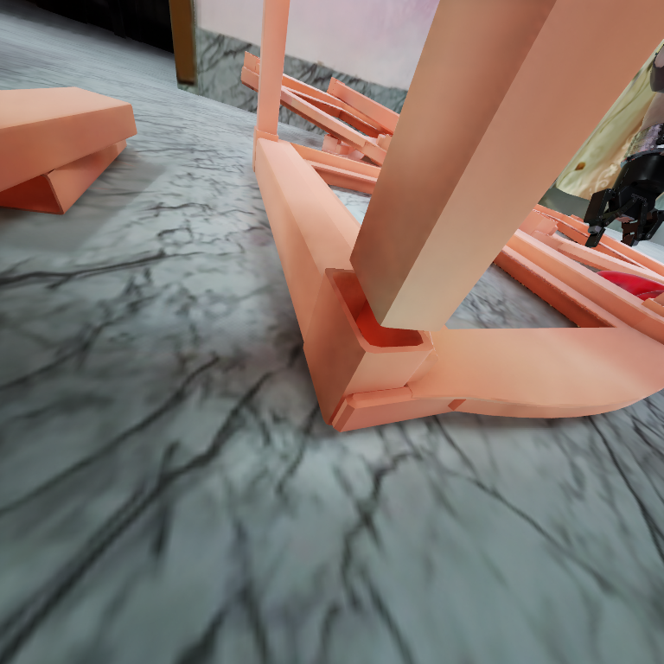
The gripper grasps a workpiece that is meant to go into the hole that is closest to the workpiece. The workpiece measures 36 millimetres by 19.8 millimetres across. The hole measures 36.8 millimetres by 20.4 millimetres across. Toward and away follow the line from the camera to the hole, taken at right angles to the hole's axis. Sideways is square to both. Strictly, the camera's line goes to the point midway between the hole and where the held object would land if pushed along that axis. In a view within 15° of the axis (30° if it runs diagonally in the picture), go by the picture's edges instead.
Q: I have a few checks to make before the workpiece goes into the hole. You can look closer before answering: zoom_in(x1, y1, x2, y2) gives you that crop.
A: zoom_in(190, 70, 590, 470)
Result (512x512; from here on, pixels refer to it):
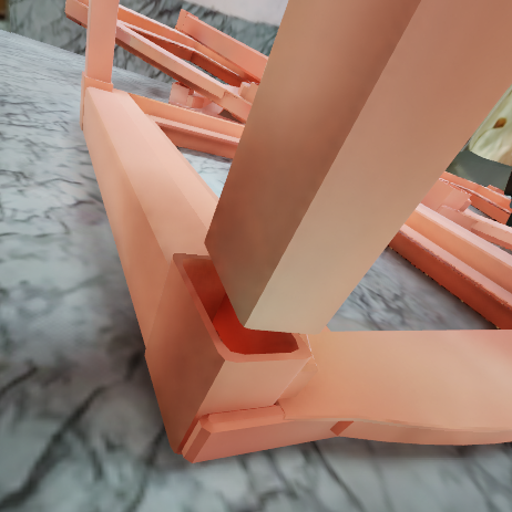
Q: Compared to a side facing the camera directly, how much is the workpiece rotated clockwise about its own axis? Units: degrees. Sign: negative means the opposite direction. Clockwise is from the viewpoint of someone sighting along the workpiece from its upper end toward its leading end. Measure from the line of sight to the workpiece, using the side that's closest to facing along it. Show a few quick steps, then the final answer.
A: Across its leading end, its midline runs from (219, 276) to (289, 286)
Square to the camera, that would run from (219, 265) to (292, 299)
So it's rolled about 34° counterclockwise
So: -34
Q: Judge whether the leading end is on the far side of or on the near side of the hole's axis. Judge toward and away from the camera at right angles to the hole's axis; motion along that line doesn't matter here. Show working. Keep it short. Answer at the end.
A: Leading end at (255, 281), hole at (235, 299)
Gap along the axis ≈ 5.0 mm
Pushed straight in, it lands at (247, 297)
Its miss has a component of 7.3 px to the far side
Scale that way ≈ 2.04 px/mm
Offset = 7.3 / 2.04 = 3.6 mm
So: far side
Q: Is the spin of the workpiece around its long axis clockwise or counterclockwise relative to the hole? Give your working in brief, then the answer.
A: Across its leading end, its midline runs from (219, 276) to (289, 286)
Matched to the hole, that would run from (220, 279) to (287, 283)
So it's rolled about 7° clockwise
So: clockwise
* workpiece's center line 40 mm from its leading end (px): (355, 87)
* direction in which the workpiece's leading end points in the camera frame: [-0.27, 0.71, 0.65]
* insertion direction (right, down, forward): [-0.27, 0.71, 0.65]
